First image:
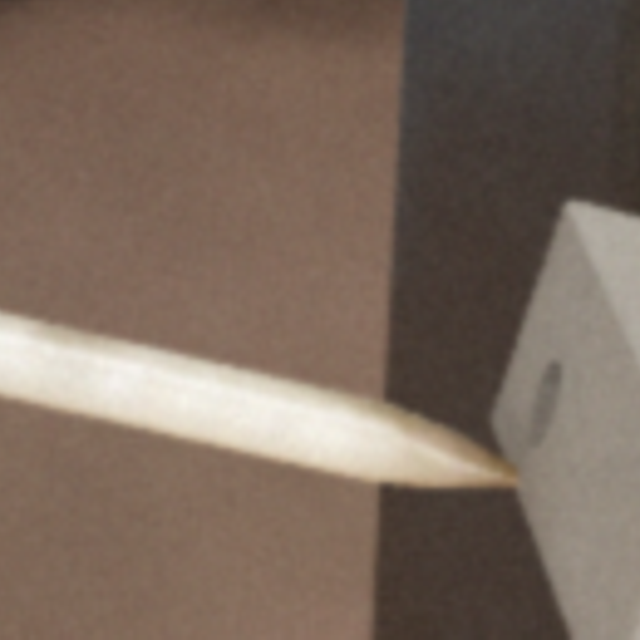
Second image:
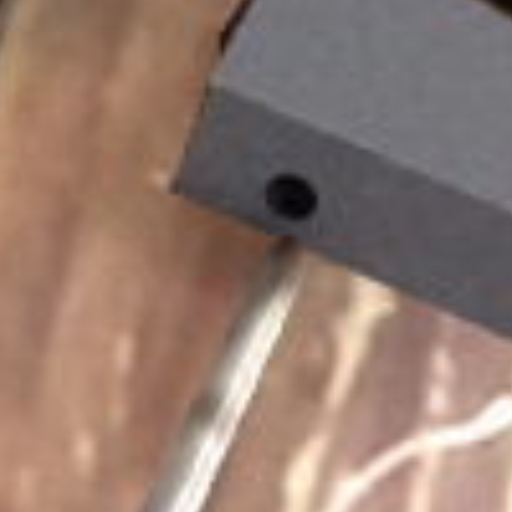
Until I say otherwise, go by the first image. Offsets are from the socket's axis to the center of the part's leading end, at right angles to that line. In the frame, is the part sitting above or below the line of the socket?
Below
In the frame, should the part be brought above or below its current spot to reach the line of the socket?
Above
